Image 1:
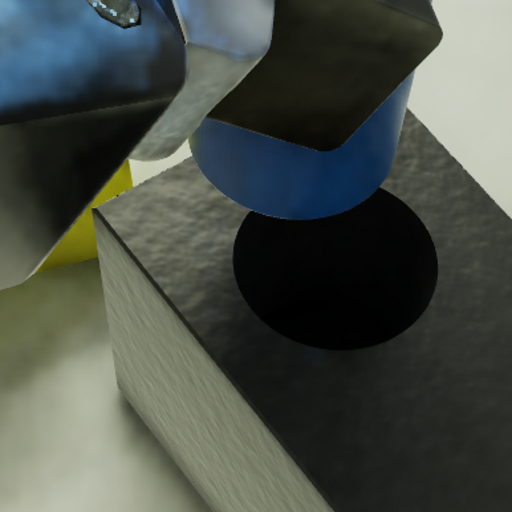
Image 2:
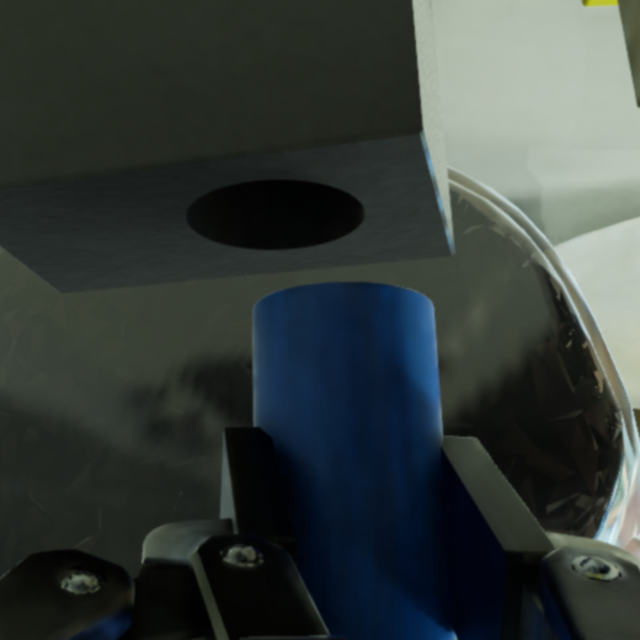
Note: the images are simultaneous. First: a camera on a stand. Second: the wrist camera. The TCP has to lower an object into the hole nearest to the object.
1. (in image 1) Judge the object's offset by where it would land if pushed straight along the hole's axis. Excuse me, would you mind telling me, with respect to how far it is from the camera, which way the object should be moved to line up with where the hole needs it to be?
Nearer the camera

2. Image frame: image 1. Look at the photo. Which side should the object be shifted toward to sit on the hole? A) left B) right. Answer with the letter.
B

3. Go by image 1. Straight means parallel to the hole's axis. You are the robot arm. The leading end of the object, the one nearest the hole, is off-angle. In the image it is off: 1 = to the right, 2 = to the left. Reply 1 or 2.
2
